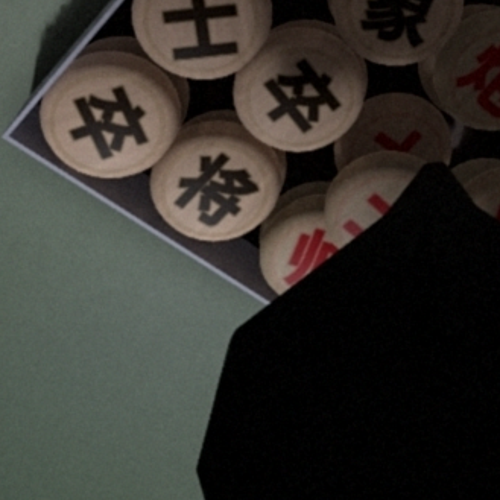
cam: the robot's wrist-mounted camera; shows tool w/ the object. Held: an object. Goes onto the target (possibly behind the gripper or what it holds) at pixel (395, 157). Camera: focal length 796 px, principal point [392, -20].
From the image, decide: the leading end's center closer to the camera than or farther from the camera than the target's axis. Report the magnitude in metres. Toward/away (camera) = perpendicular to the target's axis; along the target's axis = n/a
farther, 0.005 m

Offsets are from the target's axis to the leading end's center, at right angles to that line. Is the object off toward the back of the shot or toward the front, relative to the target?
Toward the back

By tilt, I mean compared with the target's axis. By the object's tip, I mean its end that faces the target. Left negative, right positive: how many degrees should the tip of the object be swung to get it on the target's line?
-5°

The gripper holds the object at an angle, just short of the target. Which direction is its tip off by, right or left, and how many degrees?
Right, 5 degrees
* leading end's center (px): [387, 200]
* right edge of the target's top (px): [449, 142]
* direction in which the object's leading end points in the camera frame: [-0.05, -0.30, 0.95]
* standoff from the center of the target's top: 0.008 m
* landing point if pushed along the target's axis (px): [382, 180]
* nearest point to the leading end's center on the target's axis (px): [401, 176]
